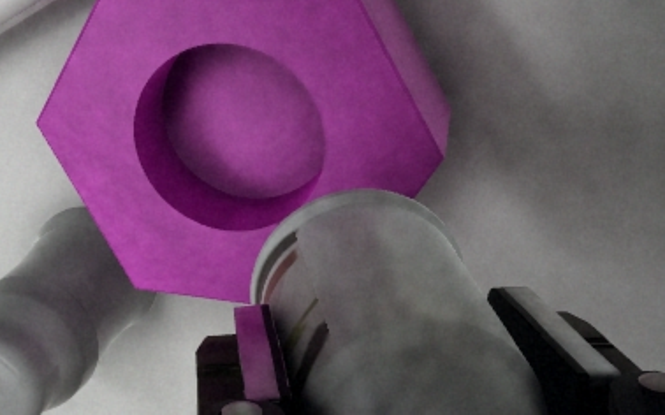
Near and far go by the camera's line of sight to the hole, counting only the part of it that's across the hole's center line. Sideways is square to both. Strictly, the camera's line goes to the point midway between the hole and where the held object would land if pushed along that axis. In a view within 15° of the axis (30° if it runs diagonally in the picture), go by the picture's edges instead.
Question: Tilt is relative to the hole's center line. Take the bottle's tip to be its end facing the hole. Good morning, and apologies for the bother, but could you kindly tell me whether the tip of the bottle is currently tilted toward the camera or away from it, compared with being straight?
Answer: Away
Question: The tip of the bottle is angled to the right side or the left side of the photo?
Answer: It is angled to the left side.
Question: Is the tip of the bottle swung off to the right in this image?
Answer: No.
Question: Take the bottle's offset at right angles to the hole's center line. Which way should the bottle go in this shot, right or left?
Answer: It should go left.
